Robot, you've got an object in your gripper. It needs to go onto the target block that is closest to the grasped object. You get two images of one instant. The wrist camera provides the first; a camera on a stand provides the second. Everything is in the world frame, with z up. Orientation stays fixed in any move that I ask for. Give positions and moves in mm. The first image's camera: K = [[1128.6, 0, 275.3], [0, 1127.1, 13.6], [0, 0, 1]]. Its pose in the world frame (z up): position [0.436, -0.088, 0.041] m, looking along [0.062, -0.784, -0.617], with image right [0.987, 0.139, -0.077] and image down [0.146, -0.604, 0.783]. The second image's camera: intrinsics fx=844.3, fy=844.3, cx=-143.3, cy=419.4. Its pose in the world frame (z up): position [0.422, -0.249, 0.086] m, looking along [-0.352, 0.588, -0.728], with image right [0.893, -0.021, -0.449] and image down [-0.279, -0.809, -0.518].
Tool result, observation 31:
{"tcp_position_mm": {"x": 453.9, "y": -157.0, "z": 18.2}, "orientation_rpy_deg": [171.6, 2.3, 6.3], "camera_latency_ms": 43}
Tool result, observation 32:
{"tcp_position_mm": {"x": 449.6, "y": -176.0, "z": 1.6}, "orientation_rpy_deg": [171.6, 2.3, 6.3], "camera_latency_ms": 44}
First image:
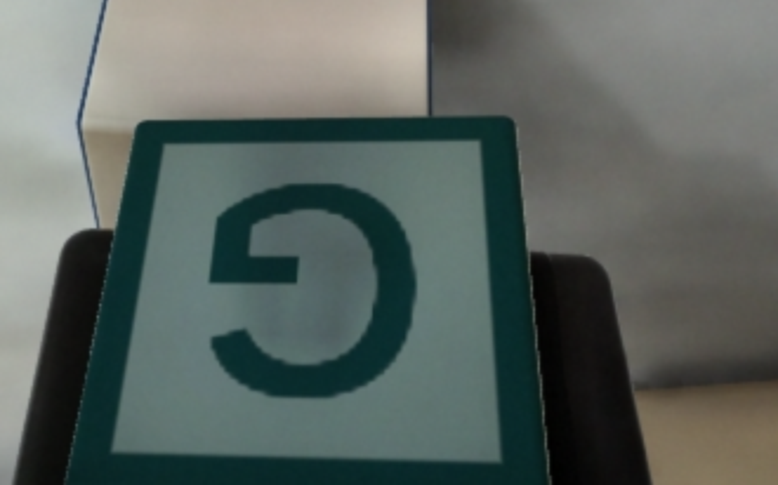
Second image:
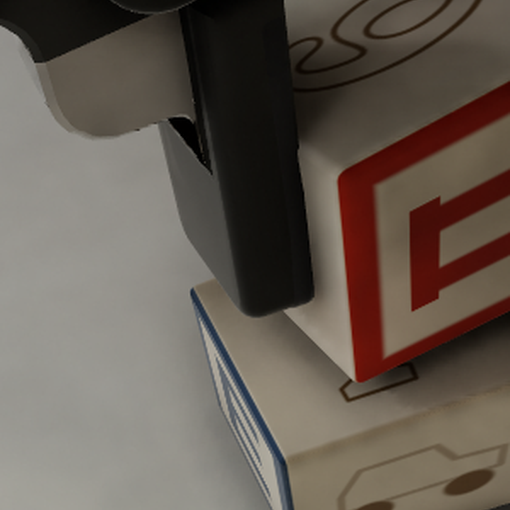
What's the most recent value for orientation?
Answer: [171.6, 2.3, 6.3]
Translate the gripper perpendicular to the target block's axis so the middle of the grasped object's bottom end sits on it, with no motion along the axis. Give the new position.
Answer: {"x": 442.8, "y": -182.7, "z": 1.6}
